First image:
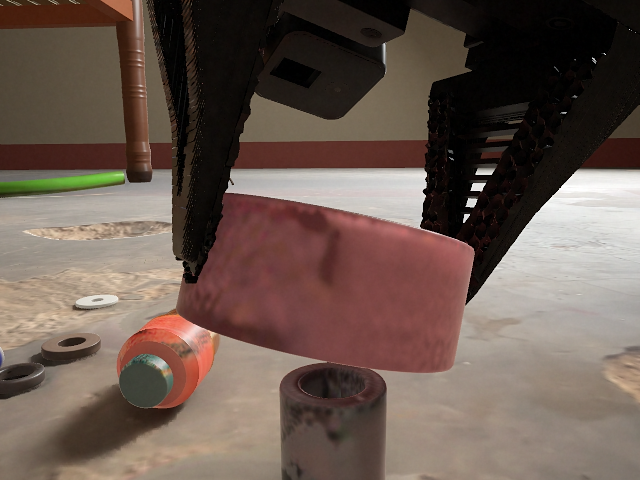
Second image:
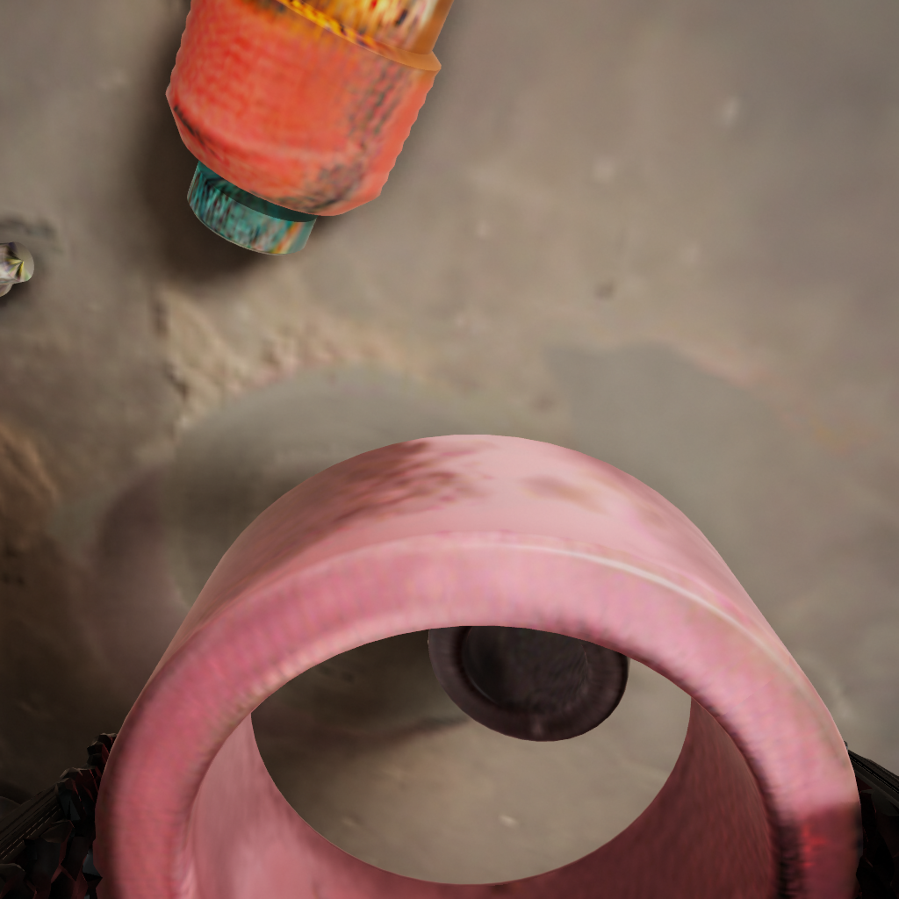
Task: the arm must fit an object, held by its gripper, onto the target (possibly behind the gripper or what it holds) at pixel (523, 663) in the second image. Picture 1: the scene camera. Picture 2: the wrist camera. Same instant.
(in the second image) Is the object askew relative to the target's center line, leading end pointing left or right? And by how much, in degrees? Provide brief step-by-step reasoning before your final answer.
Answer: Leading end at x=470, y=705
20 mm back along its center line: x=474, y=822
If it were straight, that would be at x=421, y=833
The difference has a component of 47.1 px right
At about 9.99 px/mm, that's 47.1 / 9.99 = 4.7 mm
Its rear end leans asin(4.7 / 20) = 14° that way, so its leading end points left
Final answer: 14° left
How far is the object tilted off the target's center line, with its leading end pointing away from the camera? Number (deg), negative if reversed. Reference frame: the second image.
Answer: 10
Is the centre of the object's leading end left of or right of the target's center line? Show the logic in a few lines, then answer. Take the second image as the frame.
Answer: Leading end at x=470, y=705, target at x=523, y=663
Gap along the axis ≈ 12.6 mm
Pushed straight on, it lands at x=493, y=644
Its miss has a component of 34.5 px left
Scale that way ≈ 7.46 px/mm
Offset = 34.5 / 7.46 = 4.6 mm
Final answer: left
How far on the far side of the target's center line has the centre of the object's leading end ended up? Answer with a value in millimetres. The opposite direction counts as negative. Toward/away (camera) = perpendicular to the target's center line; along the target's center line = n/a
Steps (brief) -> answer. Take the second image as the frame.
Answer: The second image: leading end at x=470, y=705, target at x=523, y=663
The first image: leading end at x=314, y=334, target at x=332, y=382
Let g be the gap along the axis, d the offset away from the second image's camera, and s the offset to the right in the second image
s ≈ -4.6 mm
In the second image it looks 6.9 mm out along the axis: 0.63 g + 0.78 d + 0.02 s = 6.9
In the first image it looks 11.6 mm out along the axis: 0.91 g - 0.41 d + 0.07 s = 11.6
Solving: g = 12.6 mm, d = -1.2 mm
Final answer: -1.2
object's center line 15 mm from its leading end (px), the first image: x=325, y=277
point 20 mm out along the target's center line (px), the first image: x=332, y=307
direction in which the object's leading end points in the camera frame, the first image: [-0.20, 0.98, -0.05]
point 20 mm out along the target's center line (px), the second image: x=489, y=769
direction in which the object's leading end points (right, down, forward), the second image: [0.00, -0.30, 0.95]
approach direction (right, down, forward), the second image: [0.27, -0.39, 0.88]
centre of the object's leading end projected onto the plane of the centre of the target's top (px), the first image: x=314, y=381
